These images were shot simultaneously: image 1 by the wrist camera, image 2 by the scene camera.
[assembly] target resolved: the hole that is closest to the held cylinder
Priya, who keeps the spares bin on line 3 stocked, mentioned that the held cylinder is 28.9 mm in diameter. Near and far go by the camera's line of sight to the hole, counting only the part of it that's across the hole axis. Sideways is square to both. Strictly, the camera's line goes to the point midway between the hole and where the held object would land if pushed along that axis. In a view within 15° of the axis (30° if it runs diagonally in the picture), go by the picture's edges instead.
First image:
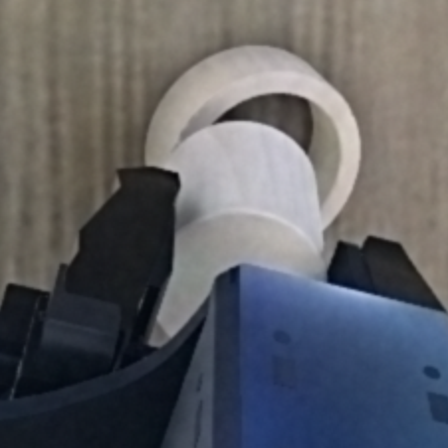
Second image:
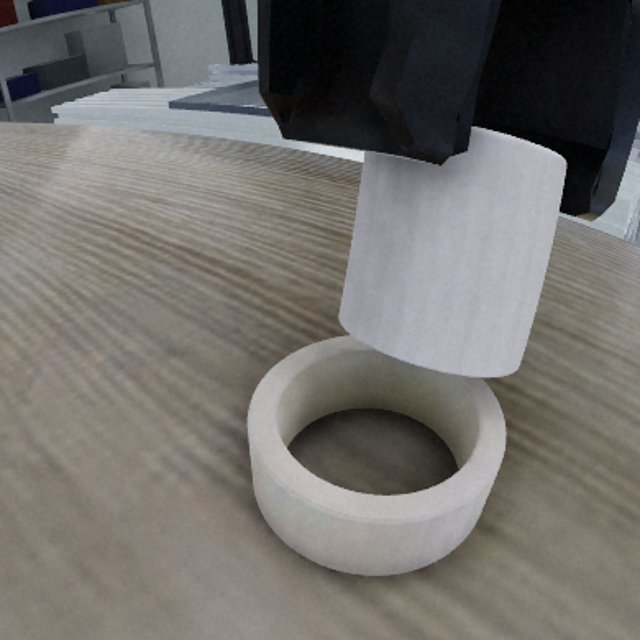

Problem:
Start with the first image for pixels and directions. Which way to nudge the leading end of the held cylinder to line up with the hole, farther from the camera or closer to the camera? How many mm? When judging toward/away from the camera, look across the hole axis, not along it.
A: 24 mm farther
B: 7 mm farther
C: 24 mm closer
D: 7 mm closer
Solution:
B
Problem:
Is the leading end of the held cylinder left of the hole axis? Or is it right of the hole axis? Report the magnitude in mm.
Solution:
7 mm left
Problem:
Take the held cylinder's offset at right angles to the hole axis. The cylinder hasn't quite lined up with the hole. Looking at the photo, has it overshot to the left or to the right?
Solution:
It has overshot to the left.
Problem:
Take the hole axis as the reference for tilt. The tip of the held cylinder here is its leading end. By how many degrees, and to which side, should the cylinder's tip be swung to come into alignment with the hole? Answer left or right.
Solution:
17 degrees, left
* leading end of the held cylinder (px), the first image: (238, 190)
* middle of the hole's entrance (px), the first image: (266, 170)
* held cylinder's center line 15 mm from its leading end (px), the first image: (238, 236)
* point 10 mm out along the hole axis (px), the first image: (285, 193)
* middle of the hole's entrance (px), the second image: (379, 409)
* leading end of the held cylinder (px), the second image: (430, 336)
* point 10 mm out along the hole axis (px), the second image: (385, 358)
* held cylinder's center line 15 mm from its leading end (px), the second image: (451, 239)
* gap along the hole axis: 10 mm
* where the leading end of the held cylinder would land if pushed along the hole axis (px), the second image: (422, 385)
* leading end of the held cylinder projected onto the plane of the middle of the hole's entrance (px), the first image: (221, 167)
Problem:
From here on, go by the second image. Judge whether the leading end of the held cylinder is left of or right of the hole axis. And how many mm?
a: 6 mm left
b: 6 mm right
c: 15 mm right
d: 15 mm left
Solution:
b
